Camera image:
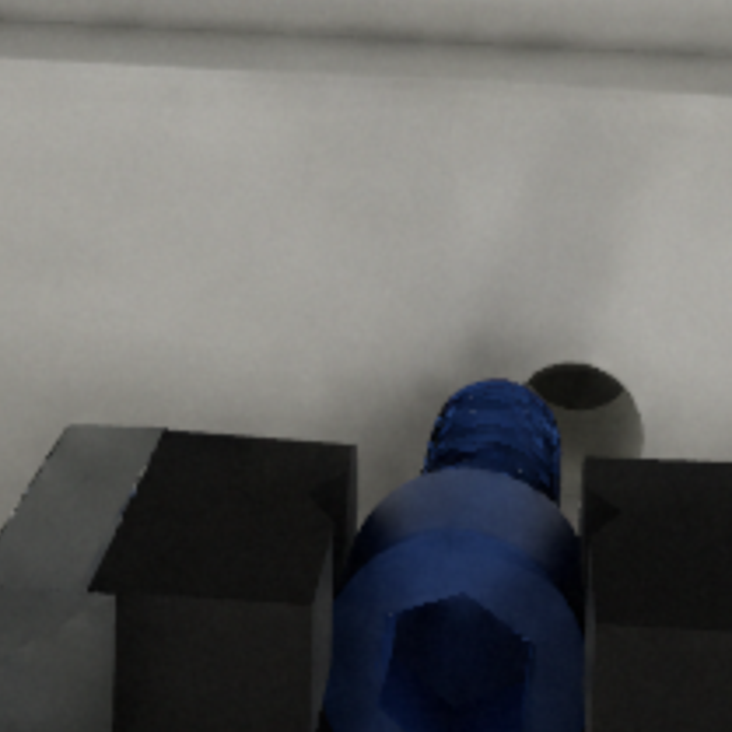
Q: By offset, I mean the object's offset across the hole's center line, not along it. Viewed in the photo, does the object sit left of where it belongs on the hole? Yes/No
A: Yes
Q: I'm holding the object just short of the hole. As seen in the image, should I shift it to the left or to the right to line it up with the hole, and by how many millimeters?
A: To the right, 5 mm
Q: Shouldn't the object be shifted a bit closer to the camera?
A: No
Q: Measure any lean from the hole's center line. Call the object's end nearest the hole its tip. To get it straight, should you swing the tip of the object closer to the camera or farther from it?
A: closer
